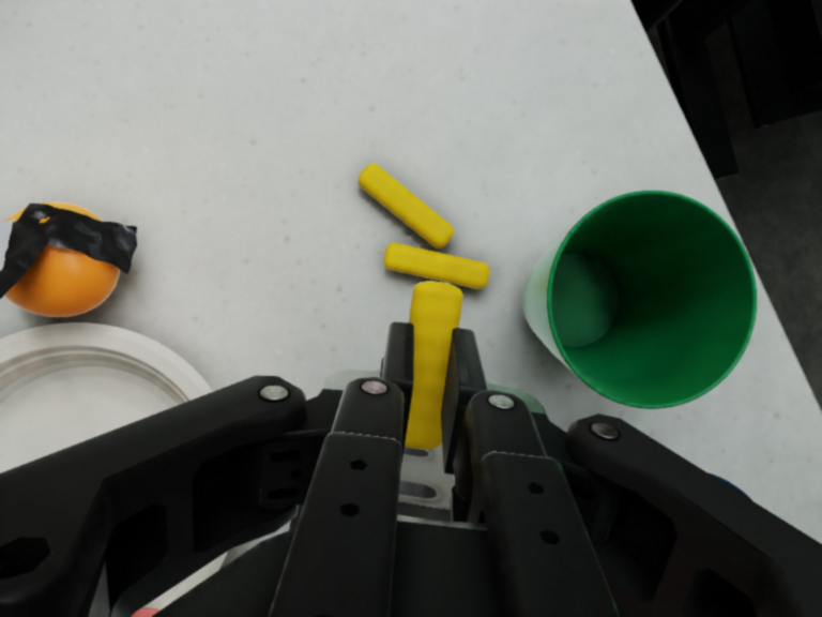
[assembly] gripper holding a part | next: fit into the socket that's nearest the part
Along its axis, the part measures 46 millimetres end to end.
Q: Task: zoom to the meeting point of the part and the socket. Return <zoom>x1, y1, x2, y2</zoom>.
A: <zoom>210, 240, 580, 610</zoom>
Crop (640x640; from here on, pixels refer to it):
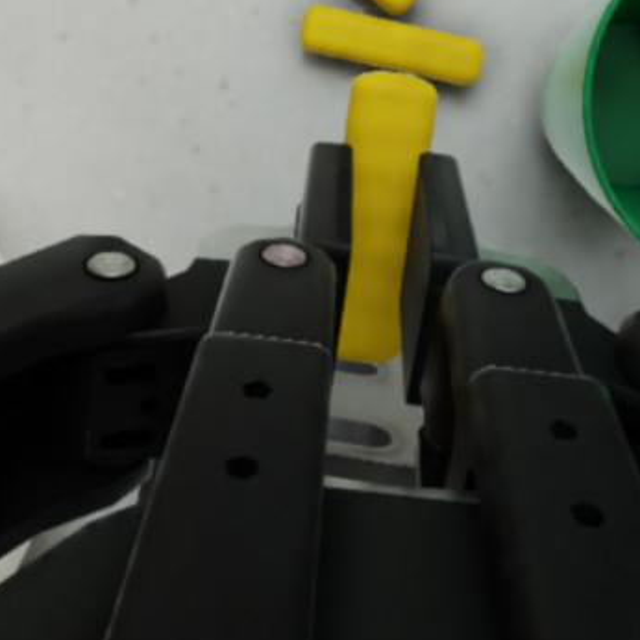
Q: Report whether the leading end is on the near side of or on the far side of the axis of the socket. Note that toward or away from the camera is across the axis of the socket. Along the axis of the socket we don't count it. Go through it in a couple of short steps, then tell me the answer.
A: Leading end at [358, 358], socket at [344, 430]
Gap along the axis ≈ 13.0 mm
Pushed straight in, it lands at [344, 438]
Its miss has a component of 8.0 px to the near side
Scale that way ≈ 2.09 px/mm
Offset = 8.0 / 2.09 = 3.8 mm
=> Near side
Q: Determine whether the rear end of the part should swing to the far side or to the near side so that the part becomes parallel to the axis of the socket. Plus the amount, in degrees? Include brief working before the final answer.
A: If it were straight, the part would be seen about 76° from end-on
It's seen about 72° from end-on
Its rear end leans 76 - 72 = 4° to the near side, so its leading end points to the far side
=> Far side, 4 degrees
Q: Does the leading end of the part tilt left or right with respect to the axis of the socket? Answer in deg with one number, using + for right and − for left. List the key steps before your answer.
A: Leading end at [358, 358]
30 mm back along its center line: [383, 172]
If it were straight, that would be at [390, 172]
The difference has a component of 6.5 px left
At about 6.34 px/mm, that's 6.5 / 6.34 = 1.0 mm
Its rear end leans asin(1.0 / 30) = 2° that way, so its leading end points right
=> +2
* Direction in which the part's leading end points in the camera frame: [-0.13, 0.99, 0.07]
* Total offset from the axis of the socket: 3.8 mm
